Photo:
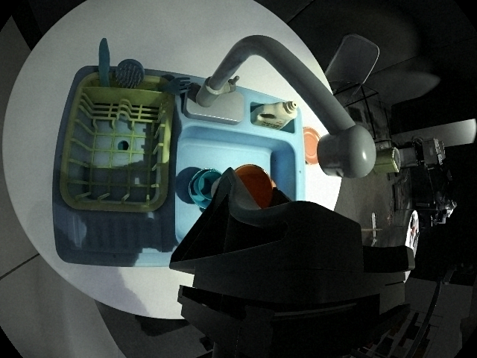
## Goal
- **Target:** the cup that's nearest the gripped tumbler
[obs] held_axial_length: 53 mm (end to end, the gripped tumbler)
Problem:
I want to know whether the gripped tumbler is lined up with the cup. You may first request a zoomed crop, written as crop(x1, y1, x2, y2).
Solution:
crop(160, 120, 280, 240)
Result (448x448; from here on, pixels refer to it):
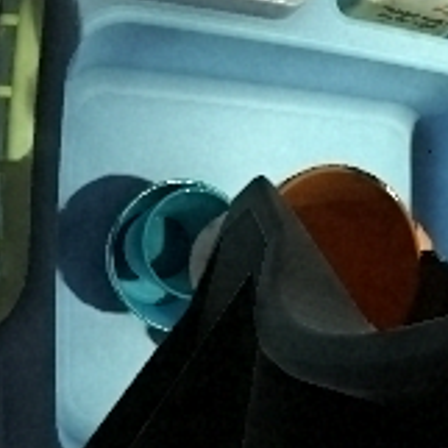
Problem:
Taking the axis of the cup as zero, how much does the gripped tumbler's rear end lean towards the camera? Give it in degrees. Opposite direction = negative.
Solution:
-1
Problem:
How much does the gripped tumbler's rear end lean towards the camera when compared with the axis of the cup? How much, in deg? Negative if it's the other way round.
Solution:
-1
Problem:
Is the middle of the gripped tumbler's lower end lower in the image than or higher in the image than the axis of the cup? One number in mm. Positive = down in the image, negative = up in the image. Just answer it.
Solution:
8
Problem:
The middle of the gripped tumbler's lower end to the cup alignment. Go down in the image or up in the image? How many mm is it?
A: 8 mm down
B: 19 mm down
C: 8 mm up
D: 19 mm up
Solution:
C
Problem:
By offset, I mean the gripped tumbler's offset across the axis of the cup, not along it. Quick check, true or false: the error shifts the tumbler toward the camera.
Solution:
True
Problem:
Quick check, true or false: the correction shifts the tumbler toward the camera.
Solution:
False
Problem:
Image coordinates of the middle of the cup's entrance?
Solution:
(196, 243)
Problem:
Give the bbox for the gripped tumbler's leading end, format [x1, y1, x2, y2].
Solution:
[187, 211, 291, 324]
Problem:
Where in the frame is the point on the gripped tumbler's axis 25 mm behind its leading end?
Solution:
(282, 266)
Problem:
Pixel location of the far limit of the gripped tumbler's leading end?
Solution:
(291, 264)
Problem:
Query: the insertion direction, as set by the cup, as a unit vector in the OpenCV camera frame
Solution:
[-0.44, 0.06, 0.89]
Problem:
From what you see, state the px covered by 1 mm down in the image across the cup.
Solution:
2.8
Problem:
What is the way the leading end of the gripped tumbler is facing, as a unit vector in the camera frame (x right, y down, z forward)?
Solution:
[-0.45, 0.07, 0.89]
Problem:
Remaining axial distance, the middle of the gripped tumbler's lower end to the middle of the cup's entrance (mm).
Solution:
Hard to tell from this far: roughly 61 to 88 mm. A closer look would settle it.
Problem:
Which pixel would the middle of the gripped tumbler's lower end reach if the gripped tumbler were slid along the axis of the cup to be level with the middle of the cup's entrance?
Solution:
(169, 267)
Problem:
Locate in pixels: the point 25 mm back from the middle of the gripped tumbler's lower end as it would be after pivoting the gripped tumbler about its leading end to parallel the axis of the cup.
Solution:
(281, 267)
